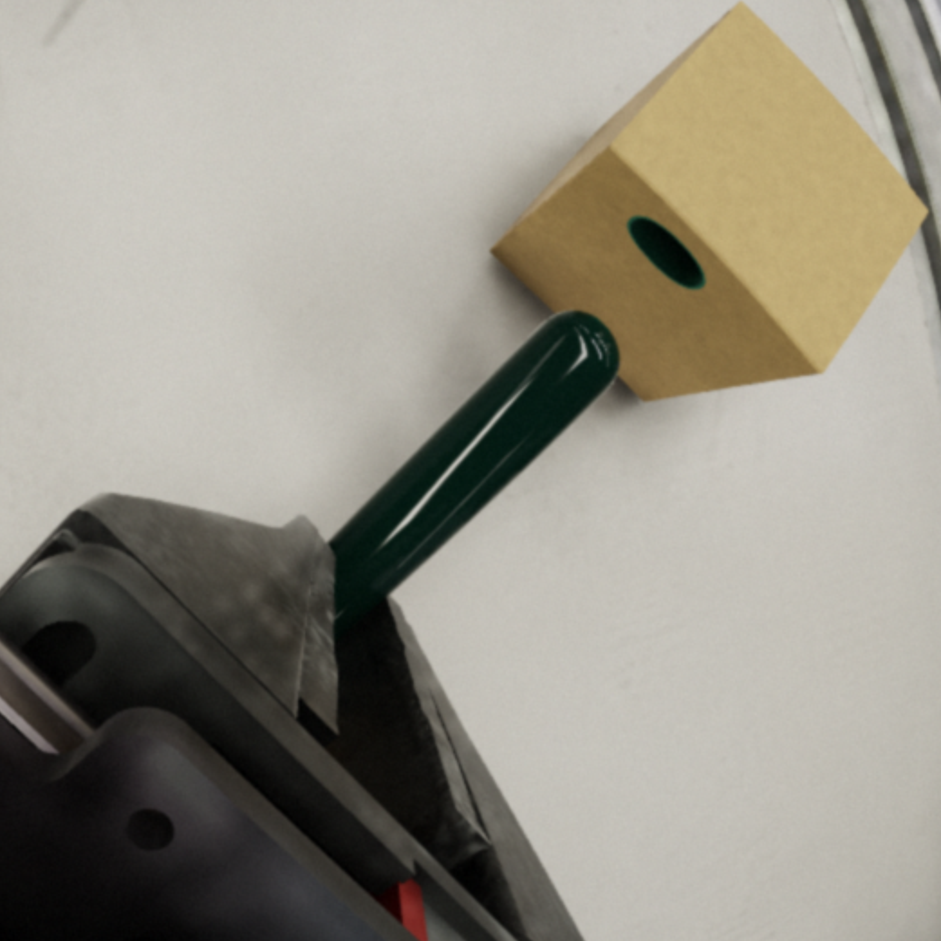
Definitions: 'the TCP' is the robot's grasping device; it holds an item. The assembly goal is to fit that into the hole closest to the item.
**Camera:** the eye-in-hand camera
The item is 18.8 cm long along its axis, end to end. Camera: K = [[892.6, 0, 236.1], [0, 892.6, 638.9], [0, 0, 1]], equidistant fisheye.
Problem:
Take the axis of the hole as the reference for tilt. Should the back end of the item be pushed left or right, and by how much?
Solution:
Right, 5°

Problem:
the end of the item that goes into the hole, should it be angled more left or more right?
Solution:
left

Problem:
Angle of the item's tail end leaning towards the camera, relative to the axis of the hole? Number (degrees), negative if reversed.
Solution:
-1

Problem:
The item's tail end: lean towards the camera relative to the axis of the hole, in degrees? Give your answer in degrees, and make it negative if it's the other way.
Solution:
-1

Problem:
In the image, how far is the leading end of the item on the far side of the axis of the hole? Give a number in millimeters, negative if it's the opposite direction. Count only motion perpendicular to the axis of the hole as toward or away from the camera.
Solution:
-3.0
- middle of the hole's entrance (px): (666, 253)
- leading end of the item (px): (603, 328)
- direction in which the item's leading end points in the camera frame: [0.71, -0.69, -0.15]
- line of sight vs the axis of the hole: 60°
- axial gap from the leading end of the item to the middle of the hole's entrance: 20.0 mm
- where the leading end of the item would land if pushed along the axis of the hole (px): (671, 245)
